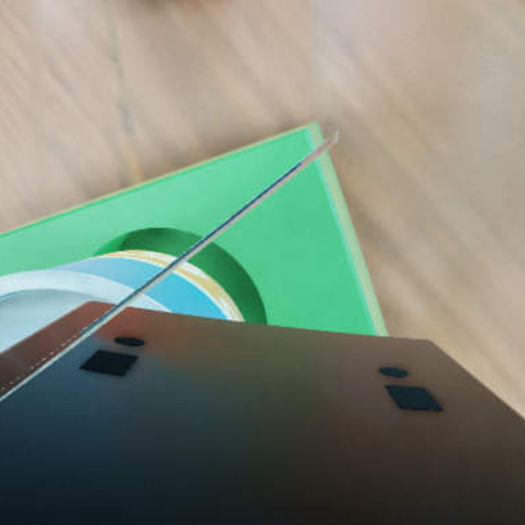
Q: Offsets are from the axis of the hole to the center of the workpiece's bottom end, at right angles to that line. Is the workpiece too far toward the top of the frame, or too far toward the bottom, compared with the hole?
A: Too far toward the bottom
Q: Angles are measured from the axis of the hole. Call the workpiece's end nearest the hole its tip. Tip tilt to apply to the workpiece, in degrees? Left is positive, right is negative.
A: -8°
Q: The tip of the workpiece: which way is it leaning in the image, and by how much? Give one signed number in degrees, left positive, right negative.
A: 8°
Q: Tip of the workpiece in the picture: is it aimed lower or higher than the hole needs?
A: lower
